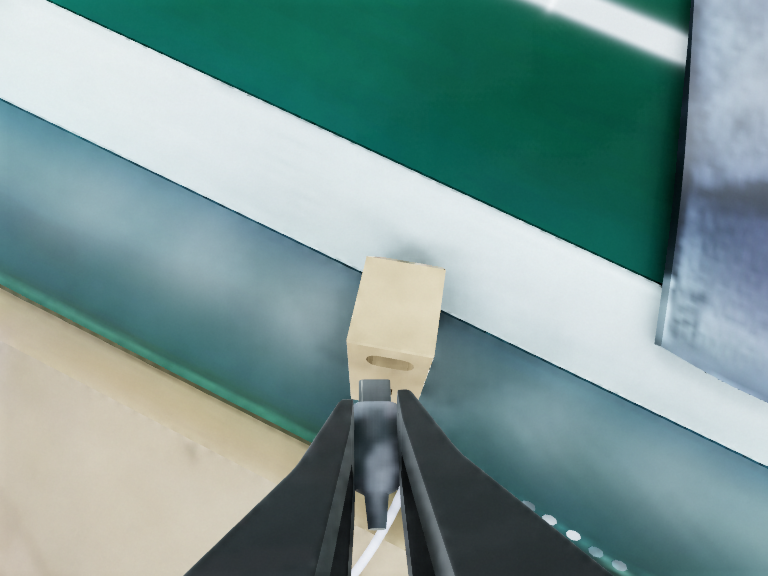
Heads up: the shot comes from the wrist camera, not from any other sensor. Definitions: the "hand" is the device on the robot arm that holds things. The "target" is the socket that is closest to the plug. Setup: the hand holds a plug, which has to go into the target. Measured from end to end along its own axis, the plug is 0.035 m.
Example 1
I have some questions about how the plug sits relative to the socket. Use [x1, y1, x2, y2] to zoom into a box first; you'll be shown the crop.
[200, 270, 500, 570]
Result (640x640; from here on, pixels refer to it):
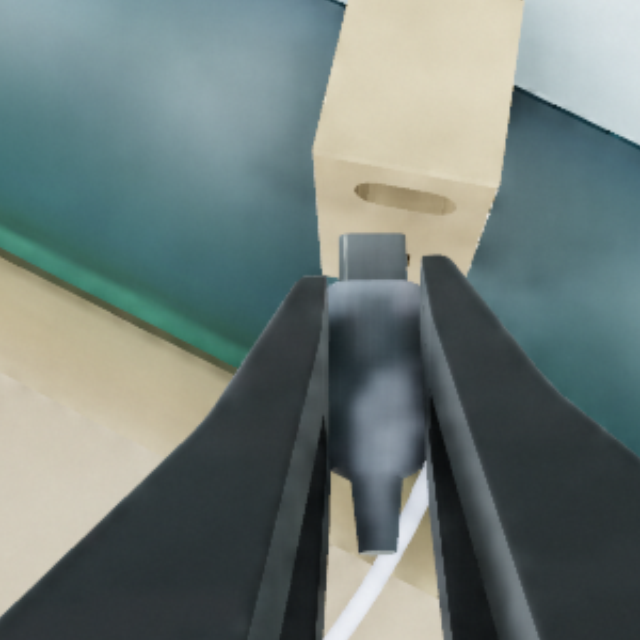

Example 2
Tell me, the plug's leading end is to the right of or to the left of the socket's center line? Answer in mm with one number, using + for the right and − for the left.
-3.1

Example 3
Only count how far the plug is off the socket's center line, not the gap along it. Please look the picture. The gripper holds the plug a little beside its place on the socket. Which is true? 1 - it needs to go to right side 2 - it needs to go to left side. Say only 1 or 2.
1

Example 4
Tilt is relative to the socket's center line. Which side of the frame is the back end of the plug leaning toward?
Right

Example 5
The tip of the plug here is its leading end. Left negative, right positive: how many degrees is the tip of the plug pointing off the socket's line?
-11°

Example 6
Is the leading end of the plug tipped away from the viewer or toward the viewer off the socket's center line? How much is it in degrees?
away, 5°

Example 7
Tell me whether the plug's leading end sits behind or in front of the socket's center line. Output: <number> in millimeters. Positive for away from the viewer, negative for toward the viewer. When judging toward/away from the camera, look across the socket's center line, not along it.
-0.4

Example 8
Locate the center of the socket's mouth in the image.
[405, 199]

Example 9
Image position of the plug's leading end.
[372, 236]

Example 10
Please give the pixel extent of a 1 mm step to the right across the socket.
8.0

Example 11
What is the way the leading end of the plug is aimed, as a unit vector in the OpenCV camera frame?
[-0.03, -0.83, 0.56]

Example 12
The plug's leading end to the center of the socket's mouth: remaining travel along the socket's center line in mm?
5.7 mm

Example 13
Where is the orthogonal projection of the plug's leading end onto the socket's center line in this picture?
[397, 242]

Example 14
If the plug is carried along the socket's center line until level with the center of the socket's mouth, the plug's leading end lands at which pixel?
[381, 193]

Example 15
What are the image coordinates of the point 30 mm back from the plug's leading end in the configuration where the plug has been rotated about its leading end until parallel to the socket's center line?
[320, 502]
